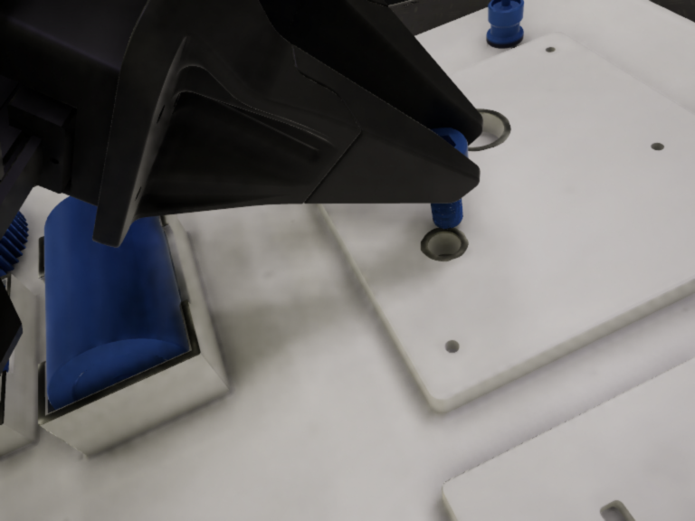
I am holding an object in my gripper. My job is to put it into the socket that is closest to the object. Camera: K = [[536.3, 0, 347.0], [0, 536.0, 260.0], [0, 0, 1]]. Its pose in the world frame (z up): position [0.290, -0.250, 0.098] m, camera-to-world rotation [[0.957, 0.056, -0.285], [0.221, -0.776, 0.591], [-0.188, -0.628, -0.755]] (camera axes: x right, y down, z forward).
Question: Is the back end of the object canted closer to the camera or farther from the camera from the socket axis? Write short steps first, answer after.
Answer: If it were straight, the object would be seen about 44° from end-on
It's seen about 37° from end-on
Its back end leans 44 - 37 = 7° closer to the camera, so its lower end points farther from the camera
=> Closer

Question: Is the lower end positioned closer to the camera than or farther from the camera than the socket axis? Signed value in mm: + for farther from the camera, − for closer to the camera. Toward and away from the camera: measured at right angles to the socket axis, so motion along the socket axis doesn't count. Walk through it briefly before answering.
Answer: Lower end at [447, 217], socket at [444, 243]
Gap along the axis ≈ 2.3 mm
Pushed straight in, it lands at [448, 223]
Its miss has a component of 19.8 px farther from the camera
Scale that way ≈ 2.71 px/mm
Offset = 19.8 / 2.71 = 7.3 mm
=> 7.3

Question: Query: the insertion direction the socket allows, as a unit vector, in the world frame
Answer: [0.00, 0.00, -1.00]

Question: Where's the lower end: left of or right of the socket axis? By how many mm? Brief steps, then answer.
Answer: Lower end at [447, 217], socket at [444, 243]
Gap along the axis ≈ 2.3 mm
Pushed straight in, it lands at [448, 223]
Its miss has a component of 5.5 px right
Scale that way ≈ 3.7 px/mm
Offset = 5.5 / 3.7 = 1.5 mm
=> 1.5 mm right

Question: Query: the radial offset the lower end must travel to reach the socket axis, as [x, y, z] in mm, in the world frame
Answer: [-0.3, -7.5, 0.0]

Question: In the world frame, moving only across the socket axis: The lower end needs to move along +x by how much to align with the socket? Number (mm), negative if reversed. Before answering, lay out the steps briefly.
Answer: Move right ≈ -1.5 mm, along [0.99, 0.16, 0.00]
Move farther from the camera ≈ -7.3 mm, along [-0.16, 0.99, 0.00]
x: -1.5 × 0.99 + -7.3 × -0.16 = -0.3 mm
=> -0.3

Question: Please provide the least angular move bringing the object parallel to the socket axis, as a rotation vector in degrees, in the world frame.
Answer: [-7, 1, 0]

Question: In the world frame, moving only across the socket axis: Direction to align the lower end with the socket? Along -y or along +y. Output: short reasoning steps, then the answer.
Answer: Move right ≈ -1.5 mm, along [0.99, 0.16, 0.00]
Move farther from the camera ≈ -7.3 mm, along [-0.16, 0.99, 0.00]
y: -1.5 × 0.16 + -7.3 × 0.99 = -7.5 mm
=> -y

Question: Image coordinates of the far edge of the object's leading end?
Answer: [446, 205]

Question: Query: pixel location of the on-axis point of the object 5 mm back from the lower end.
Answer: [446, 206]

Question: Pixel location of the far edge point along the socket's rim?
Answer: [443, 231]

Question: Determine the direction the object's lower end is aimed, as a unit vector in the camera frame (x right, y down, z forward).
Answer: [0.22, 0.54, 0.81]

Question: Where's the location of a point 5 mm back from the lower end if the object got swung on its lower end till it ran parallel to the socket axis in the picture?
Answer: [446, 204]

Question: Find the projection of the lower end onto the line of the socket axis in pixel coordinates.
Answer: [443, 237]
